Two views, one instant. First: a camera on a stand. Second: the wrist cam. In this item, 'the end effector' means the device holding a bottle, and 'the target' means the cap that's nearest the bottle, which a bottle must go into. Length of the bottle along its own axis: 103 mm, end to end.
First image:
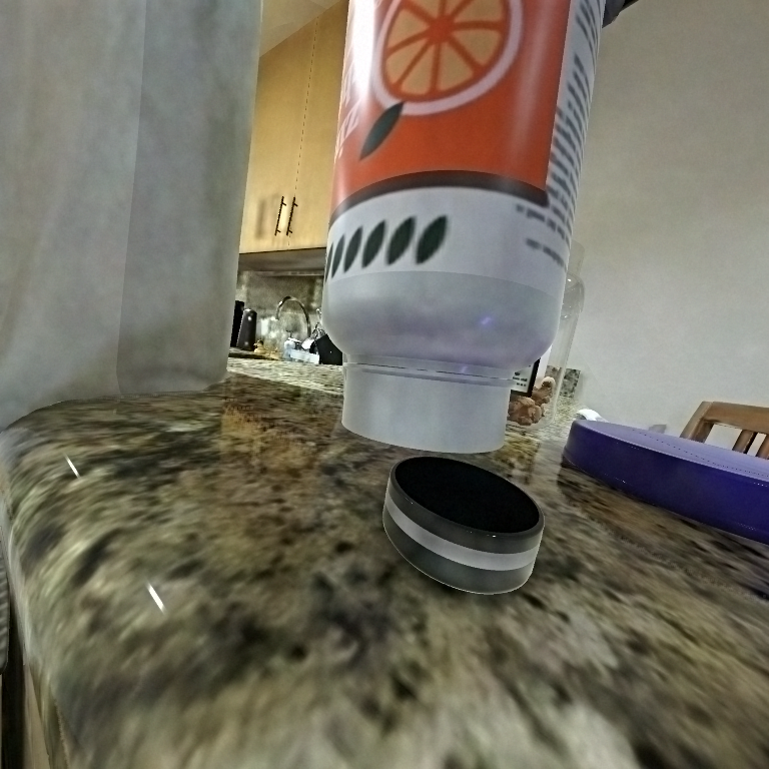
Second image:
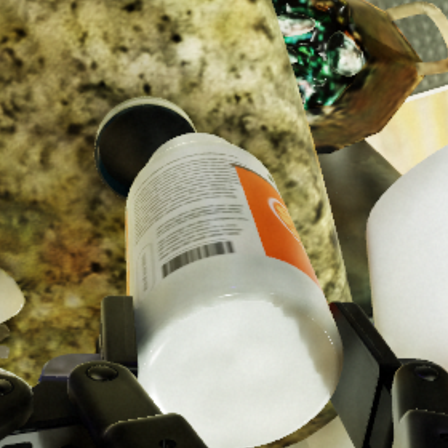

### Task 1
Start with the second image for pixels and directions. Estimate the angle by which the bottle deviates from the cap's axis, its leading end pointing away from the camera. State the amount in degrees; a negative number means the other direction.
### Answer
-5.2
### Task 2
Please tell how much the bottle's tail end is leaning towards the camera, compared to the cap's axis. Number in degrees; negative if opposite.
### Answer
-5.2
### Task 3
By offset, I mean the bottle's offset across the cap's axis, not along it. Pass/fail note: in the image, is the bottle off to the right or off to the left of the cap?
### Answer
Off to the right
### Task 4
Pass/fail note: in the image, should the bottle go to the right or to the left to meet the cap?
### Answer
To the left
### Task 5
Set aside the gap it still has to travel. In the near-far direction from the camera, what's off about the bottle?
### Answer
It's too far from the camera.
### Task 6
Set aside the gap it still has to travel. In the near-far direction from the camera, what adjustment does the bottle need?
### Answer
Move it nearer the camera.
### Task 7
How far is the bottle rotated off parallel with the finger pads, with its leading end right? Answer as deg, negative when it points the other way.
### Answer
-0.4
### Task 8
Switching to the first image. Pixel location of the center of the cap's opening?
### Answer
(462, 485)
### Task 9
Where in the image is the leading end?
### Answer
(419, 427)
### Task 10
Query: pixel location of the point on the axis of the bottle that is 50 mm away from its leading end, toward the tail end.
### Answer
(444, 211)
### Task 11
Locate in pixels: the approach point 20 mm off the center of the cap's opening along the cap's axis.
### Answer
(477, 415)
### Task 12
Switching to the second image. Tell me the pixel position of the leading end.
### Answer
(195, 181)
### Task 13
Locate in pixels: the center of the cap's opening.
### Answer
(147, 155)
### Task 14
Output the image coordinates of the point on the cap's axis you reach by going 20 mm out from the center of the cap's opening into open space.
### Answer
(149, 174)
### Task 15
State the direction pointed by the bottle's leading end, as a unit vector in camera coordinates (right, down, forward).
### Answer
[0.00, -0.56, 0.83]
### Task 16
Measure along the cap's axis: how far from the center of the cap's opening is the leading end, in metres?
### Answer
0.016 m
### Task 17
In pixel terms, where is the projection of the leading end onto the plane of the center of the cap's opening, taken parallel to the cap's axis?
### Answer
(192, 166)
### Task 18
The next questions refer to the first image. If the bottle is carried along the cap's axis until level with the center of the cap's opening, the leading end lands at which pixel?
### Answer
(407, 489)
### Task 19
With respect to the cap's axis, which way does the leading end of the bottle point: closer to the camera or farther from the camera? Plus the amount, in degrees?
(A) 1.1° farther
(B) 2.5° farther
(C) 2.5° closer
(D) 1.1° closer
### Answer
C
